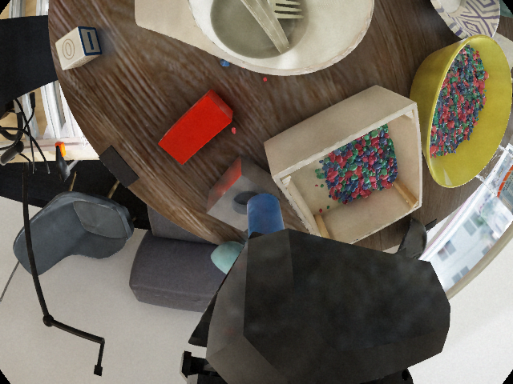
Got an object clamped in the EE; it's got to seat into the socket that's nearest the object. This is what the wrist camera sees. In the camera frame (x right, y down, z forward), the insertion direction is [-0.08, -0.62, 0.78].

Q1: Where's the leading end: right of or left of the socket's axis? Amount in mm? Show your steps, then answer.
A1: Leading end at (263, 205), socket at (247, 203)
Gap along the axis ≈ 9.9 mm
Pushed straight in, it lands at (261, 198)
Its miss has a component of 15.3 px right
Scale that way ≈ 1.06 px/mm
Offset = 15.3 / 1.06 = 14.4 mm
=> 14.4 mm right
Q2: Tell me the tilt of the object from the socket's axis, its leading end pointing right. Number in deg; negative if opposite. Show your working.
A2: Leading end at (263, 205)
30 mm back along its center line: (266, 231)
If it were straight, that would be at (266, 229)
The difference has a component of 0.4 px left
At about 1.24 px/mm, that's 0.4 / 1.24 = 0.3 mm
Its tail end leans asin(0.3 / 30) = 1° that way, so its leading end points right
=> 1
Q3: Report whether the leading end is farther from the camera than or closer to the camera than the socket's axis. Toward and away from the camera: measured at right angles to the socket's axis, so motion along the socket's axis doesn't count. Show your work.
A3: Leading end at (263, 205), socket at (247, 203)
Gap along the axis ≈ 9.9 mm
Pushed straight in, it lands at (261, 198)
Its miss has a component of 3.6 px closer to the camera
Scale that way ≈ 0.8 px/mm
Offset = 3.6 / 0.8 = 4.5 mm
=> Closer
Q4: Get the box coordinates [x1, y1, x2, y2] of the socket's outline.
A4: [231, 190, 263, 214]
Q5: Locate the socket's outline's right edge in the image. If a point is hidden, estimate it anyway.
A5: (263, 201)
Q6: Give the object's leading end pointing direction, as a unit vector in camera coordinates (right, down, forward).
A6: [-0.07, -0.66, 0.75]
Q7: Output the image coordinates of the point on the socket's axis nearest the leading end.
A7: (247, 210)
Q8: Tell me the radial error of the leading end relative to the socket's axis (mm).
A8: 15.1
